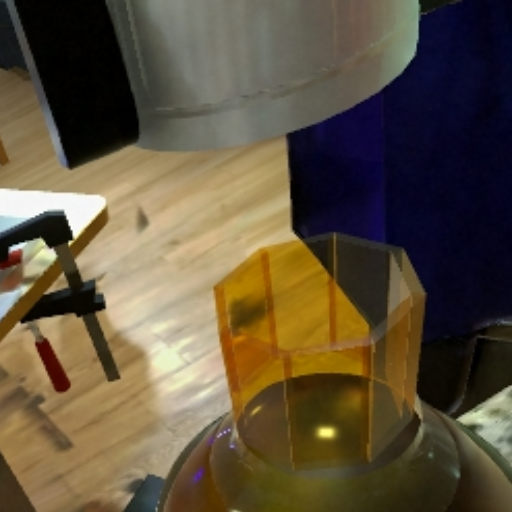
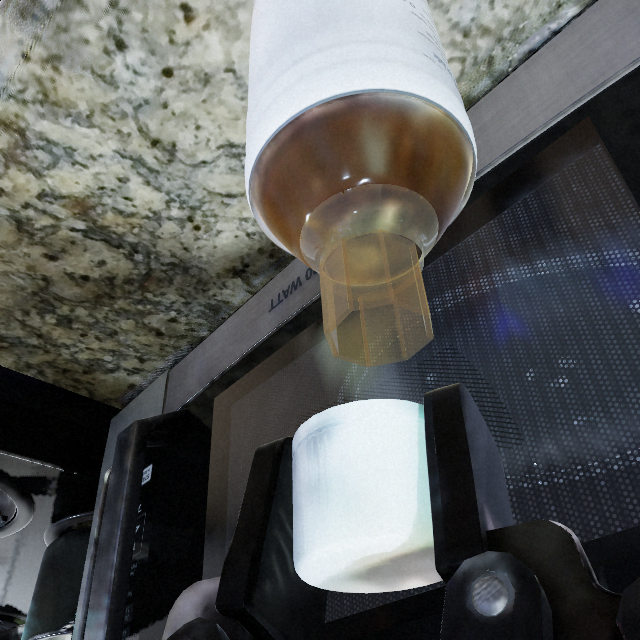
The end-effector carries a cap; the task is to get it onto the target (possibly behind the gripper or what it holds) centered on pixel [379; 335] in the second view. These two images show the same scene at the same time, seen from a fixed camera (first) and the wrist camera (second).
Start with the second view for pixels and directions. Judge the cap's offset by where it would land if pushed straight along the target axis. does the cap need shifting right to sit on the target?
yes

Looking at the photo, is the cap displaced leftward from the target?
Yes

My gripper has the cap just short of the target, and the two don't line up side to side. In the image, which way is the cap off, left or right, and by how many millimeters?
Left, 5 mm

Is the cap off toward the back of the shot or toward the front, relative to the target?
Toward the front

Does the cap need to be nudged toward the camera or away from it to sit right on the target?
Away from it
